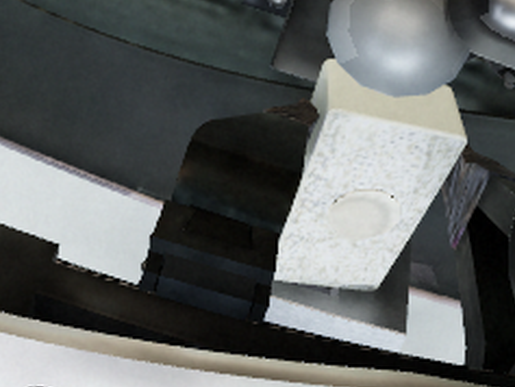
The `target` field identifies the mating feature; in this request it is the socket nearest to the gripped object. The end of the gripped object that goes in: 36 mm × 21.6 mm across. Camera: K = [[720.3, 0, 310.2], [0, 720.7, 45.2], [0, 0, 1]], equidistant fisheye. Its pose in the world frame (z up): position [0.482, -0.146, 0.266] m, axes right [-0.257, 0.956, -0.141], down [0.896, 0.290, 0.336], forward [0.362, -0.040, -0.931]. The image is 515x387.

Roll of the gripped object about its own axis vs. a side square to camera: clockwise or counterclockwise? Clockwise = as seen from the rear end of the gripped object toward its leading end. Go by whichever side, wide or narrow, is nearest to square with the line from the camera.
counterclockwise
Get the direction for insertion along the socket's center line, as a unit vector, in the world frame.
[1.00, 0.00, 0.00]
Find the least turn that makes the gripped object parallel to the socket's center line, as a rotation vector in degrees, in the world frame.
[0, -12, 2]
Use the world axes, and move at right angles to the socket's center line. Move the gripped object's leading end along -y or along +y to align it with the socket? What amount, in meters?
-y, 0.012 m
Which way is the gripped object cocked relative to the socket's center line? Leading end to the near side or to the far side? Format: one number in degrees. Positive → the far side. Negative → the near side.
+12
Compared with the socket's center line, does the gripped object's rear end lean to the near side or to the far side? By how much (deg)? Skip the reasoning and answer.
near side, 12°
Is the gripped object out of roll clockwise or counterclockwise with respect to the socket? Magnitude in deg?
counterclockwise, 14°
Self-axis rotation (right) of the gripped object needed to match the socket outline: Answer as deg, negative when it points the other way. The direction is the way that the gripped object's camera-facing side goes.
-14
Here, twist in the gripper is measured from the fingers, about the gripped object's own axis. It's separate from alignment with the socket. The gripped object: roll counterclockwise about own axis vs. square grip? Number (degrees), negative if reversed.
+9
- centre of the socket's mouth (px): x=283, y=255
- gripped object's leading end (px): x=319, y=259
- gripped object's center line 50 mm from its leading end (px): x=368, y=149
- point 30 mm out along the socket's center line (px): x=306, y=180
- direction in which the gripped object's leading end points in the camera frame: [-0.26, 0.80, 0.55]
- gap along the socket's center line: 0.004 m
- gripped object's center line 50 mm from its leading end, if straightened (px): x=366, y=127
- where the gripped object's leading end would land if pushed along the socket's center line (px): x=316, y=269
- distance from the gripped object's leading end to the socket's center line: 0.012 m
